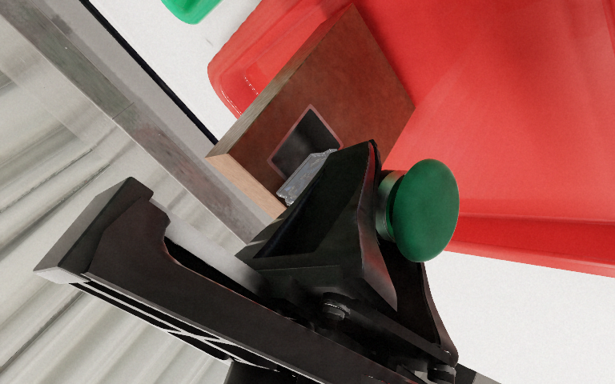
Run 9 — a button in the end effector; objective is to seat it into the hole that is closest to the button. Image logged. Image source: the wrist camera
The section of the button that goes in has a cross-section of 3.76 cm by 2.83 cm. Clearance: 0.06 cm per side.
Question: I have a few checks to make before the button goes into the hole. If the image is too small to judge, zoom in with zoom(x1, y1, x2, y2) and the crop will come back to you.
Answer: zoom(230, 90, 480, 340)
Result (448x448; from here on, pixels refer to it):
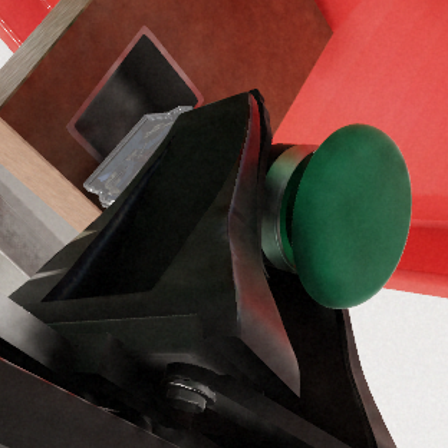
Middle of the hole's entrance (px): (141, 112)
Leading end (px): (140, 181)
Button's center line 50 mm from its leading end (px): (271, 202)
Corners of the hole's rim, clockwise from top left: (144, 32), (199, 100), (138, 192), (72, 126)
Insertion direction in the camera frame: [-0.59, -0.02, 0.81]
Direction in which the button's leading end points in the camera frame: [-0.60, -0.10, 0.79]
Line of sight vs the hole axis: 37 deg
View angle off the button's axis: 38 deg
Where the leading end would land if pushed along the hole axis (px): (137, 181)
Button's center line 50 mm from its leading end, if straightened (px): (269, 186)
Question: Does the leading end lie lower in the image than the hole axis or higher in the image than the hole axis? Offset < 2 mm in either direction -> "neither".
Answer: Lower
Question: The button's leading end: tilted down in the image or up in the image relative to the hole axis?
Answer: Up
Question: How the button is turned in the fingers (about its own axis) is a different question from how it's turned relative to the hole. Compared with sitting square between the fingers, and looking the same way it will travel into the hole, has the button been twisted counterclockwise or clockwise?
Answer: clockwise
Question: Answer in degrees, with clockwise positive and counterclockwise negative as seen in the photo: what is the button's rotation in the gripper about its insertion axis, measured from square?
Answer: +7°
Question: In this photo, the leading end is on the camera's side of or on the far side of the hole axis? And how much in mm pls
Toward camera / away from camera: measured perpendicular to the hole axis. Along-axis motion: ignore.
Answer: Camera's side, 2.8 mm
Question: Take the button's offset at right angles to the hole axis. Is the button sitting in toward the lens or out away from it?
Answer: in
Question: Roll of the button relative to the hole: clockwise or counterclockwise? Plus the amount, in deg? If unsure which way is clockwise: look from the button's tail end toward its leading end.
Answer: Clockwise, 5 deg
